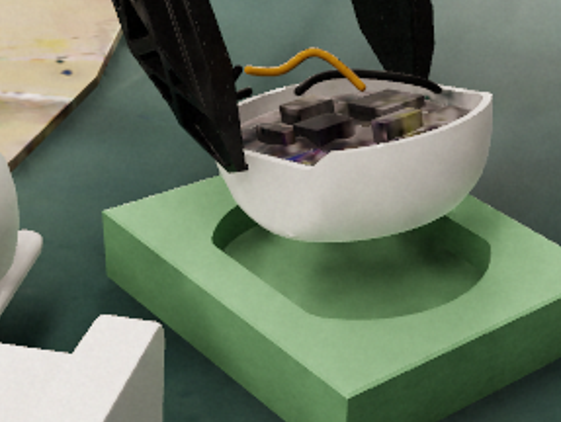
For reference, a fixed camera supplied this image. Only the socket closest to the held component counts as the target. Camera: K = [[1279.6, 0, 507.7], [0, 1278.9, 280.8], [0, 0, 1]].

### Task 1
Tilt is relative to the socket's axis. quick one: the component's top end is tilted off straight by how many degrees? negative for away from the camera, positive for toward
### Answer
-9°

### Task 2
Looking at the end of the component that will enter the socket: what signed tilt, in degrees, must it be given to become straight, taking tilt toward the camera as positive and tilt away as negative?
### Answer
-9°

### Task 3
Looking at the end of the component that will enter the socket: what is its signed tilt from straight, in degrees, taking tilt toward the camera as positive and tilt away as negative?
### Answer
9°

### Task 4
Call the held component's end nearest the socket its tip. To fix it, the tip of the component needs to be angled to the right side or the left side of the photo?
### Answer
It needs to be angled to the left side.

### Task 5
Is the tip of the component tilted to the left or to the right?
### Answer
The tip is tilted to the right.

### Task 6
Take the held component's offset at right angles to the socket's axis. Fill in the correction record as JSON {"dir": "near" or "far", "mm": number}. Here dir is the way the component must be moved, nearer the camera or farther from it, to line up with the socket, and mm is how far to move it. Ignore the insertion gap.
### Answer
{"dir": "near", "mm": 4}

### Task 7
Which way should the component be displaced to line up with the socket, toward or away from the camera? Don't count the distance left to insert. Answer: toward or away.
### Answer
toward

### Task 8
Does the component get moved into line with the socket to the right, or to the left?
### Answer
left
